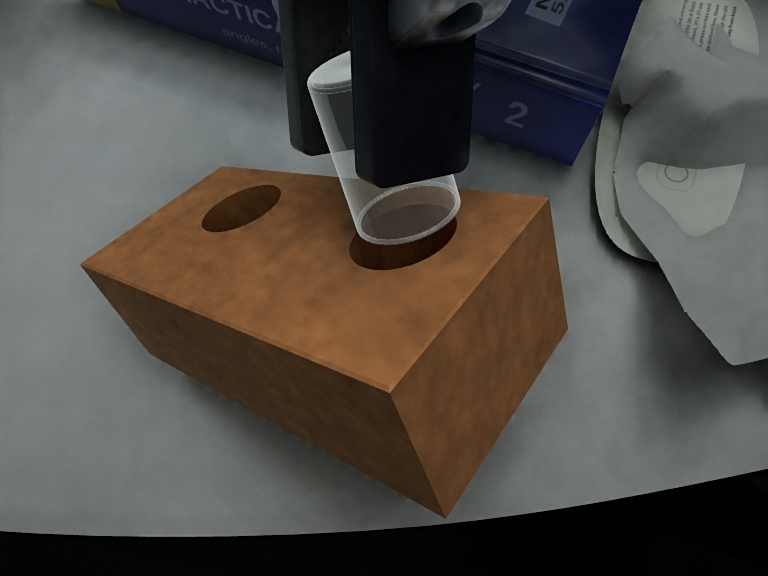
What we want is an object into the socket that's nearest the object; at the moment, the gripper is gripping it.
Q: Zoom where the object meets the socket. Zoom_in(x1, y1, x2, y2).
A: zoom_in(310, 110, 520, 320)
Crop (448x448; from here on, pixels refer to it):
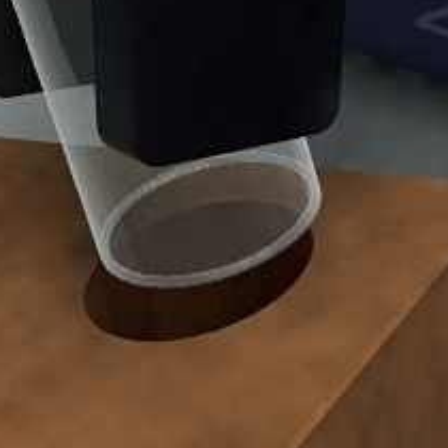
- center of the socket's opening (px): [196, 266]
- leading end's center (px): [208, 219]
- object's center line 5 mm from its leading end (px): [195, 179]
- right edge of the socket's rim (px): [310, 227]
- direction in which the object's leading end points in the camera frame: [0.29, 0.76, 0.59]
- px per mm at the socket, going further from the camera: 5.0
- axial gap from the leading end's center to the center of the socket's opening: 2.2 mm
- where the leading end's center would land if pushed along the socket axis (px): [214, 236]
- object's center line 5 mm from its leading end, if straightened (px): [195, 179]
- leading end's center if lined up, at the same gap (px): [190, 249]
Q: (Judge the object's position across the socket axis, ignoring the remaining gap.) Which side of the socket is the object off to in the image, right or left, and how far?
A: Right, 2.8 mm
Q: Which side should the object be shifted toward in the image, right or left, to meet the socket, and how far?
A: Left, 2.8 mm
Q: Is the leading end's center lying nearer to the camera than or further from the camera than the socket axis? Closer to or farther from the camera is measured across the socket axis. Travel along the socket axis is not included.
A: further
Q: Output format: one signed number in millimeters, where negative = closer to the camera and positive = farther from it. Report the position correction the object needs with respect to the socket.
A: -4.6
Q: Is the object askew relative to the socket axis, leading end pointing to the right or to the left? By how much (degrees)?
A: 0 degrees
